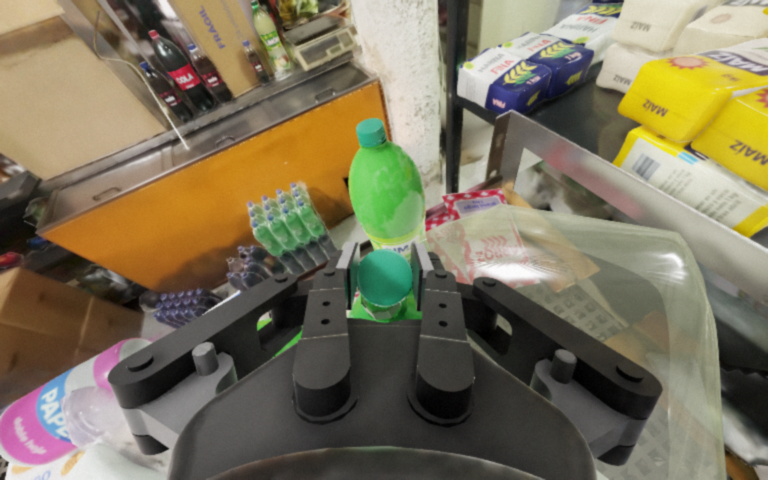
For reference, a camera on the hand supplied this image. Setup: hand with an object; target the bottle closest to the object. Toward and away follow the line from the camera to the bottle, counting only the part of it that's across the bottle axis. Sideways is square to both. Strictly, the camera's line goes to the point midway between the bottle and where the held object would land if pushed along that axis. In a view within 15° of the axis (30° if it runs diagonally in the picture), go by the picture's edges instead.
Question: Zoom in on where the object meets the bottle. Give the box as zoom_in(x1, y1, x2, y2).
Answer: zoom_in(360, 250, 460, 350)
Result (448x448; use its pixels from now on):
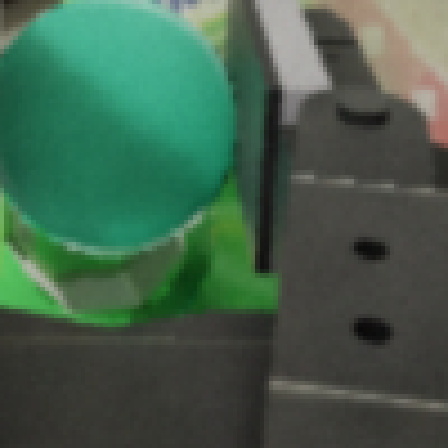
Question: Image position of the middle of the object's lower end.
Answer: [111, 132]
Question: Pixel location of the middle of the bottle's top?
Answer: [86, 197]
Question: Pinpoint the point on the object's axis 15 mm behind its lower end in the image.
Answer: [110, 119]
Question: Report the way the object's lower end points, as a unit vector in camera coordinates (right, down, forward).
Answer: [0.01, 0.25, 0.97]
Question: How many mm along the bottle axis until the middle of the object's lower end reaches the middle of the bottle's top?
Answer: 18.7 mm
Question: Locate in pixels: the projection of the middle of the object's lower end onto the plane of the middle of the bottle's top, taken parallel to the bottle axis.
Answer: [137, 193]
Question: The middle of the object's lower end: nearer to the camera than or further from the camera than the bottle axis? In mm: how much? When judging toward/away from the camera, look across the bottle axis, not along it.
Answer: nearer, 3.0 mm
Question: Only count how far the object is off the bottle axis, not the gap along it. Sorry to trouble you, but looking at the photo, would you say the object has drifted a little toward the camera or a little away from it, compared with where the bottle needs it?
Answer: toward
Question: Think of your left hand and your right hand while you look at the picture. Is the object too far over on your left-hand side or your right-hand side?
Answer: It's too far over on the right-hand side.
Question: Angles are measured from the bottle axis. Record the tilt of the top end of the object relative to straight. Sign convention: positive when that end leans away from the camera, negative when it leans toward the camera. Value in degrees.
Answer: -24.4°
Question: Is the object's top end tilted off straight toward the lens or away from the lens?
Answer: Toward the lens, 24.4 degrees.
